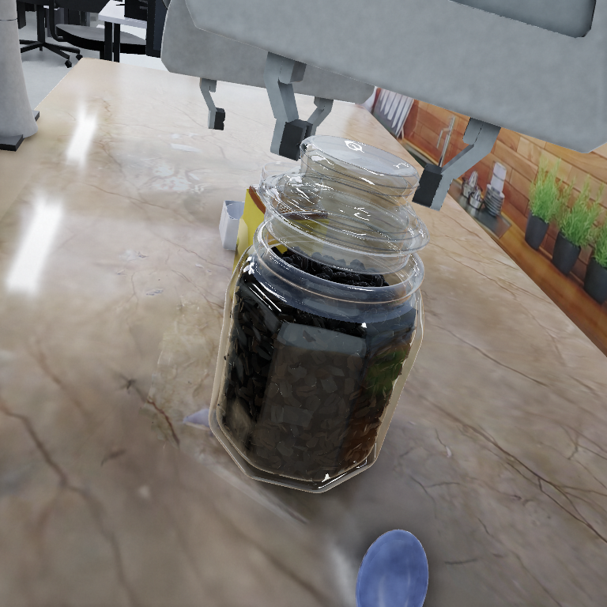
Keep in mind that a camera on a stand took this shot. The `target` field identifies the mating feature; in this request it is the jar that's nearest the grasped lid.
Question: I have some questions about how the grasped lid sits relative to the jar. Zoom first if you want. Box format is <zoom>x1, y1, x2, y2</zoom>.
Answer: <zoom>120, 80, 460, 420</zoom>
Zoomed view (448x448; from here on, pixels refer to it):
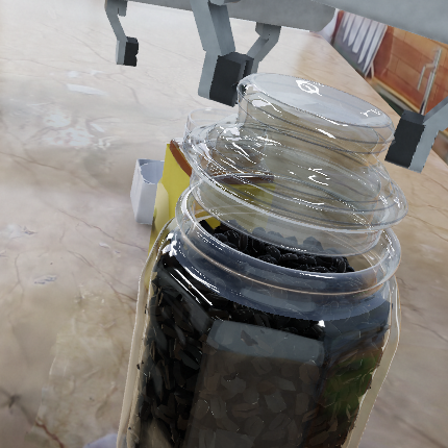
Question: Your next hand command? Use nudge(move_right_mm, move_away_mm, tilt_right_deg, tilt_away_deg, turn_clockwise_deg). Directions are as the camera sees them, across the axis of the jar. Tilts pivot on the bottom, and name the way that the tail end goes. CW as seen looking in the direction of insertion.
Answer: nudge(3.9, 2.1, -4, -3, 0)
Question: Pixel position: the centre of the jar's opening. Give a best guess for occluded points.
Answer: (291,219)
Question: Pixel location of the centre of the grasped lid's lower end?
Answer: (284,209)
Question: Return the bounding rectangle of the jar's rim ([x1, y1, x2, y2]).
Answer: [191, 176, 389, 272]
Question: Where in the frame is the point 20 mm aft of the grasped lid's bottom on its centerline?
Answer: (298,164)
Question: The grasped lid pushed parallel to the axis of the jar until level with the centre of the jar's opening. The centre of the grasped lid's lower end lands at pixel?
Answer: (281,218)
